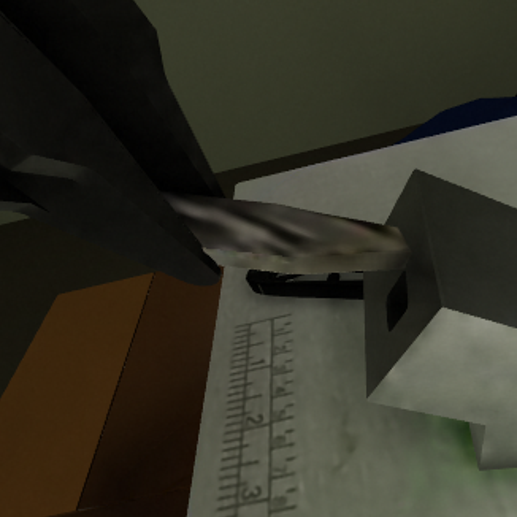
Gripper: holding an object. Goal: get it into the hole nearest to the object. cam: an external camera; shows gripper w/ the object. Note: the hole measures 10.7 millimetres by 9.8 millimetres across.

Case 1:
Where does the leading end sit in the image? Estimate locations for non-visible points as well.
(408, 255)

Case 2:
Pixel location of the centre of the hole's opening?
(396, 301)

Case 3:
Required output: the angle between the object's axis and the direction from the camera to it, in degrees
79

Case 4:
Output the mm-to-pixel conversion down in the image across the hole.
4.8

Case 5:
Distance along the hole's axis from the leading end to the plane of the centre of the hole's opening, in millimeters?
1.1 mm

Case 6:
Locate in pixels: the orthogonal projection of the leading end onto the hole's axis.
(392, 300)

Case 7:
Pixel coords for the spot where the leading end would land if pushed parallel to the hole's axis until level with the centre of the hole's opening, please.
(413, 257)

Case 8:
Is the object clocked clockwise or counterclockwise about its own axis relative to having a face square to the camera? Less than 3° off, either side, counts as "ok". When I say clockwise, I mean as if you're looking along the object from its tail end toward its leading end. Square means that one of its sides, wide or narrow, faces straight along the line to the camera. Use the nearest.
counterclockwise

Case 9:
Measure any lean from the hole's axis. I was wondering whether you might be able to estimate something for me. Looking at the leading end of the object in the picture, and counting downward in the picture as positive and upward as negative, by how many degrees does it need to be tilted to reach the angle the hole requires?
+9°

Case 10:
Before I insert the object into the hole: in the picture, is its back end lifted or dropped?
Dropped

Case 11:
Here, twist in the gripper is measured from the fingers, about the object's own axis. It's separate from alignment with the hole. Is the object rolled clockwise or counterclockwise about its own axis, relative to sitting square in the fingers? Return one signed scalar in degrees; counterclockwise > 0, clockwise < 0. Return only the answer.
-9

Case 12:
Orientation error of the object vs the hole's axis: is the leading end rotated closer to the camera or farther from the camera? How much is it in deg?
11° closer

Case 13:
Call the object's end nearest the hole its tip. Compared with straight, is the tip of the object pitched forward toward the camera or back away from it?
The tip is pitched forward toward the camera.

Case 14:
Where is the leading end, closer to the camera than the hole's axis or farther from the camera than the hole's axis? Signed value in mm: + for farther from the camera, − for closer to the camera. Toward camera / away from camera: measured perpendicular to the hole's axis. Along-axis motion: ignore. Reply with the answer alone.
-1.3

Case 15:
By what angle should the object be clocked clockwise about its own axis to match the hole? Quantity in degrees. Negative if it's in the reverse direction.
-17

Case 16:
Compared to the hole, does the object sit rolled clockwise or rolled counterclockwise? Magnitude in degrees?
17° clockwise
